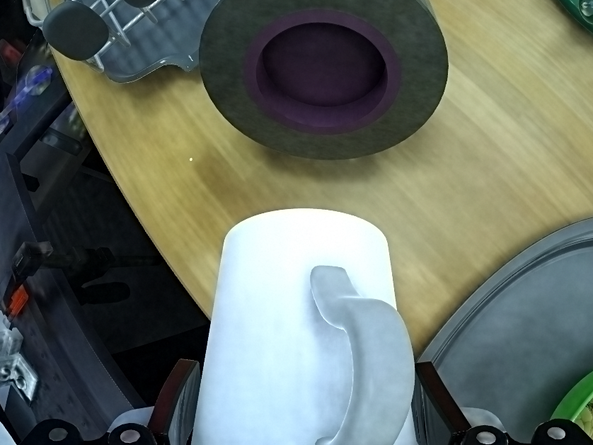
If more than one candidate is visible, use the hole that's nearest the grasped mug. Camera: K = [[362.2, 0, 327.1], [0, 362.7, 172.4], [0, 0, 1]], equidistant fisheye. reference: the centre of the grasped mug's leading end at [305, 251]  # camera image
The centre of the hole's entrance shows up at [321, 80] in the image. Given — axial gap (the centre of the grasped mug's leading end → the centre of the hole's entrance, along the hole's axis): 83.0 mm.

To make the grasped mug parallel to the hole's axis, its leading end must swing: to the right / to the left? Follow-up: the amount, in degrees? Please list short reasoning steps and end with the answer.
Leading end at [305, 251]
50 mm back along its center line: [305, 381]
If it were straight, that would be at [293, 381]
The difference has a component of 12.4 px to the right
At about 2.98 px/mm, that's 12.4 / 2.98 = 4.2 mm
Its back end leans asin(4.2 / 50) = 5° that way, so its leading end points to the left
=> right, 5 degrees

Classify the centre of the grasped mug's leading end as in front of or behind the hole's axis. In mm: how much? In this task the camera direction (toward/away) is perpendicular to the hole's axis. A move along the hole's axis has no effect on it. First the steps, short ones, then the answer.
Leading end at [305, 251], hole at [321, 80]
Gap along the axis ≈ 83.0 mm
Pushed straight in, it lands at [321, 106]
Its miss has a component of 25.7 px away from the viewer
Scale that way ≈ 1.49 px/mm
Offset = 25.7 / 1.49 = 17.2 mm
=> behind, 17.2 mm

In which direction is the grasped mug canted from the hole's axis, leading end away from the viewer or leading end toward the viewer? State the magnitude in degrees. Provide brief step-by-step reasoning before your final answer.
If it were straight, the grasped mug would be seen about 65° from end-on
It's seen about 64° from end-on
Its back end leans 65 - 64 = 1° toward the viewer, so its leading end points away from the viewer
=> away, 1 degree
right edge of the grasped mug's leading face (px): [385, 252]
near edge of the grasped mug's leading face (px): [310, 207]
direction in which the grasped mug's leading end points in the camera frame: [-0.02, -0.78, 0.62]
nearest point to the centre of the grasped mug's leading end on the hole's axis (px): [303, 230]
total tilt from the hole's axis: 5 degrees
